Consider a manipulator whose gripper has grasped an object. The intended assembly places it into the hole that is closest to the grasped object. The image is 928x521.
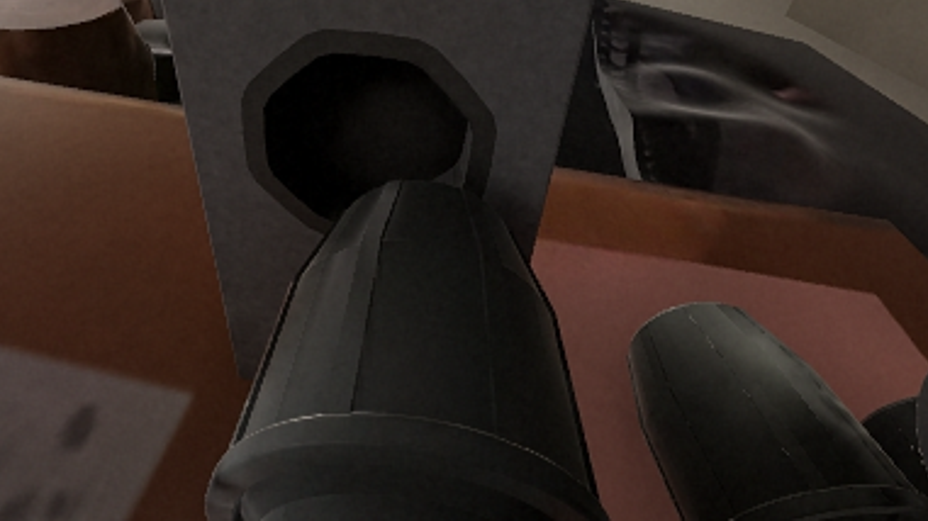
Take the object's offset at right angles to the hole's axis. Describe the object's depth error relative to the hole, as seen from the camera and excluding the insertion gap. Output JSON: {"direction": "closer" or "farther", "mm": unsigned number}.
{"direction": "farther", "mm": 16}
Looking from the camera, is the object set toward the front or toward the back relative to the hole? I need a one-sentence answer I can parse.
It is set toward the back.
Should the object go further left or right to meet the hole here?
left
